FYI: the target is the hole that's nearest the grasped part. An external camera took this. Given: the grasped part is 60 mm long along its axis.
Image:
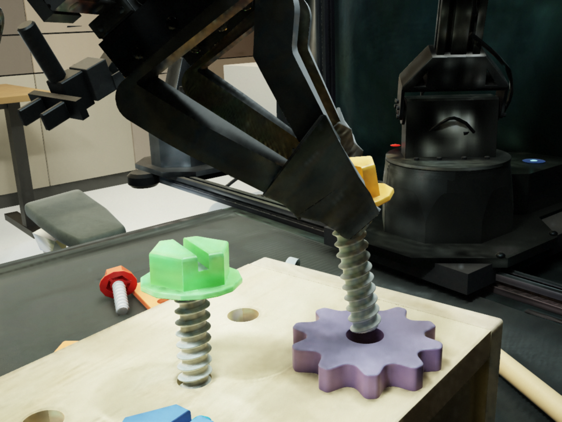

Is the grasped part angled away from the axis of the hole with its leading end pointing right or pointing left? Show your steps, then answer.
Leading end at [364, 328]
30 mm back along its center line: [350, 249]
If it were straight, that would be at [364, 248]
The difference has a component of 14.1 px left
At about 2.94 px/mm, that's 14.1 / 2.94 = 4.8 mm
Its top leans asin(4.8 / 30) = 9° that way, so its leading end points right
Answer: Right
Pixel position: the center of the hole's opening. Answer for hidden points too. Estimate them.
[364, 334]
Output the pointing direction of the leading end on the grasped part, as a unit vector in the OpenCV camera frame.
[0.19, 0.95, 0.25]
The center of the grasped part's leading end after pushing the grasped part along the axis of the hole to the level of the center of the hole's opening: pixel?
[364, 334]
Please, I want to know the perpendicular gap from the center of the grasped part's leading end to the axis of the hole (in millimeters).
0.3
